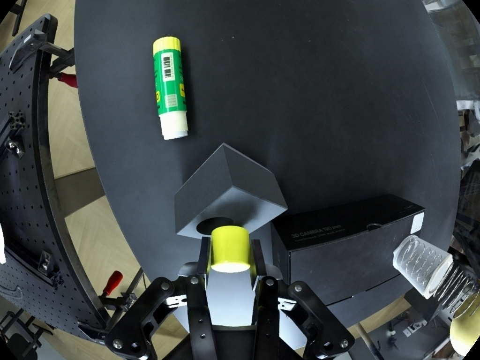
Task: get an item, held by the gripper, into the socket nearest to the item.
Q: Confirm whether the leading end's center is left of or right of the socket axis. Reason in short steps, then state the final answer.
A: Leading end at (230, 234), socket at (215, 226)
Gap along the axis ≈ 7.0 mm
Pushed straight in, it lands at (228, 226)
Its miss has a component of 12.9 px right
Scale that way ≈ 1.2 px/mm
Offset = 12.9 / 1.2 = 10.8 mm
=> Right
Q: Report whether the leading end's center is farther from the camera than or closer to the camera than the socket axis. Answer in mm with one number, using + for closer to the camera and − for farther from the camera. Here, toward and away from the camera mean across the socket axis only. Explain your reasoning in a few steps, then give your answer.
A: Leading end at (230, 234), socket at (215, 226)
Gap along the axis ≈ 7.0 mm
Pushed straight in, it lands at (228, 226)
Its miss has a component of 2.3 px farther from the camera
Scale that way ≈ 0.53 px/mm
Offset = 2.3 / 0.53 = 4.3 mm
=> -4.3
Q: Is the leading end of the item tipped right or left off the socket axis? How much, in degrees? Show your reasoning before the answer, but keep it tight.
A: Leading end at (230, 234)
20 mm back along its center line: (230, 256)
If it were straight, that would be at (235, 256)
The difference has a component of 4.6 px left
At about 1.28 px/mm, that's 4.6 / 1.28 = 3.6 mm
Its tail end leans asin(3.6 / 20) = 10° that way, so its leading end points right
=> Right, 10°
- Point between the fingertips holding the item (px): (230, 246)
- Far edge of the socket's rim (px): (217, 234)
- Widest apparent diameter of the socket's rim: 39 px
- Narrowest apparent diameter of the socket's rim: 17 px
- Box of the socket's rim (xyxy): [196, 216, 234, 235]
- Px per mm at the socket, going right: 1.2
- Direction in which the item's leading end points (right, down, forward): [-0.03, -0.76, 0.65]
